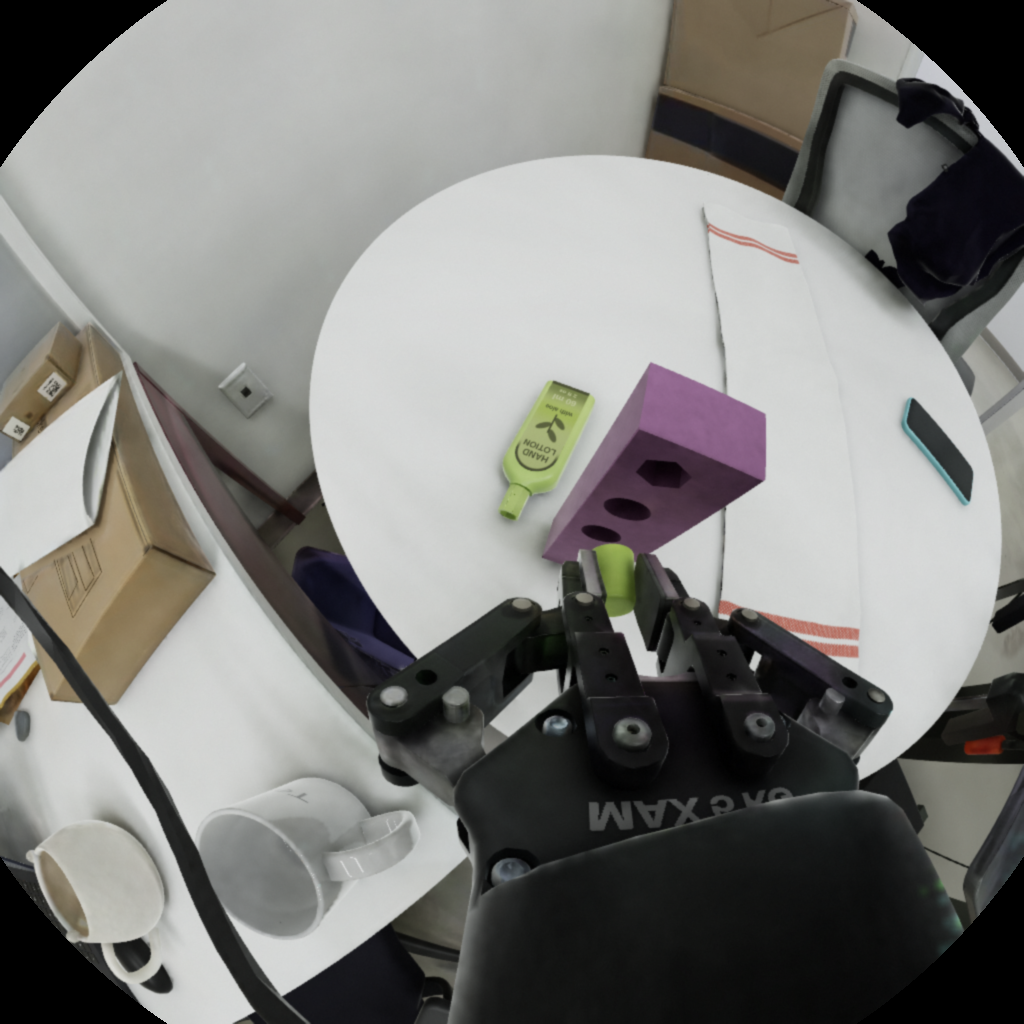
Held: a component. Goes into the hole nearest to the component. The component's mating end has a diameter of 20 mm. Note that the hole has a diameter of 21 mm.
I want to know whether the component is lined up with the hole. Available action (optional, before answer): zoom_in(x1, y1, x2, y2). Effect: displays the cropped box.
zoom_in(520, 470, 710, 660)
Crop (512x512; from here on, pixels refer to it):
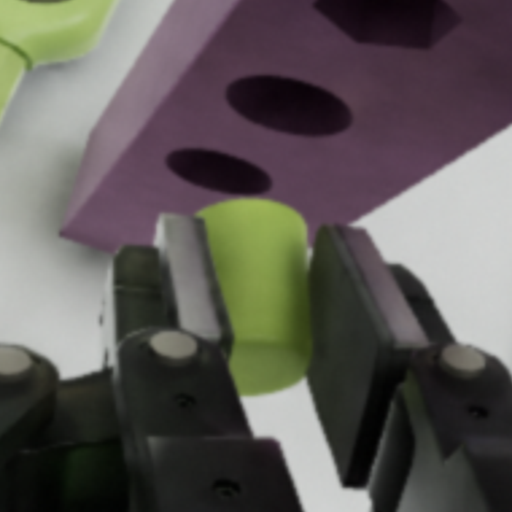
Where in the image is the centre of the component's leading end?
[244, 232]
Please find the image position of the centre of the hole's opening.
[288, 107]
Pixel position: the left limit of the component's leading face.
[181, 231]
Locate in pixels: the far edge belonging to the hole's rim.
[282, 132]
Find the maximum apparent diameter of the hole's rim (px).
130 px
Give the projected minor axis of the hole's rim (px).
54 px
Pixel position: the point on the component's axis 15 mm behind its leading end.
[249, 317]
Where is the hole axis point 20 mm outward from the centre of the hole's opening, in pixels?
[261, 224]
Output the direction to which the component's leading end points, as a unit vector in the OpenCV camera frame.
[0.07, -0.78, 0.62]
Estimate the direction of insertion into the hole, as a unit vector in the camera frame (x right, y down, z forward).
[0.30, -0.89, 0.34]
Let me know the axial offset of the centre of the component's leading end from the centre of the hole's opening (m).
0.0207 m
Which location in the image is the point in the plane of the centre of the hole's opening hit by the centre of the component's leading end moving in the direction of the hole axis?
[271, 113]
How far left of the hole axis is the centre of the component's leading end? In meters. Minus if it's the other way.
0.0024
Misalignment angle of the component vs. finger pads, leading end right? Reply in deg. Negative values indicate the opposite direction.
-1
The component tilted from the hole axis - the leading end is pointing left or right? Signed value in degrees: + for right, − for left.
-15
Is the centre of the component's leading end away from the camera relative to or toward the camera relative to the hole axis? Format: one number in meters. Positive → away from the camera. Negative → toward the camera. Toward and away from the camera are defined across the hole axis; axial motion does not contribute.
0.0039
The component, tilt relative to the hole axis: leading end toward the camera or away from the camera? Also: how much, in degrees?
away, 15°
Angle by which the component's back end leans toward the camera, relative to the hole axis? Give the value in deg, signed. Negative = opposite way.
15
